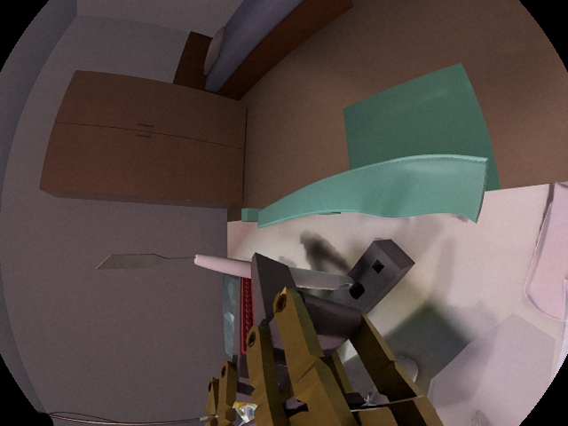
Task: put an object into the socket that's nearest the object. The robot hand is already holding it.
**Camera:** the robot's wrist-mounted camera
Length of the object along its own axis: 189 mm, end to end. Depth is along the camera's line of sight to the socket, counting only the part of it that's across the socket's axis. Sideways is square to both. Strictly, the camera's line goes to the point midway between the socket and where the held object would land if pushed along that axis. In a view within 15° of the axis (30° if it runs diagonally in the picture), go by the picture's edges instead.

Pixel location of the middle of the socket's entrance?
(356, 290)
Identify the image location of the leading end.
(350, 283)
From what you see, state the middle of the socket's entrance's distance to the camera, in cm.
20.7 cm
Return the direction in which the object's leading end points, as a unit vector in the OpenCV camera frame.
[0.79, 0.28, 0.55]
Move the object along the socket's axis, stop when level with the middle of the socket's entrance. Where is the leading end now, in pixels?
(353, 282)
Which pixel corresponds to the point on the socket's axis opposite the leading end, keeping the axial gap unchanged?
(354, 291)
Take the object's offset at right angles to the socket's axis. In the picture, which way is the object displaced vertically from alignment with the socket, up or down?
Up
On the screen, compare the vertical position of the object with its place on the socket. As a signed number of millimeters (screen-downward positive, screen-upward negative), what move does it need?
+8.5 mm
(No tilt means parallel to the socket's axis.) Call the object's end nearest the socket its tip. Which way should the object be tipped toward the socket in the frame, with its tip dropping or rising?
rising
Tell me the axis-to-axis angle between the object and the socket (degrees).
13
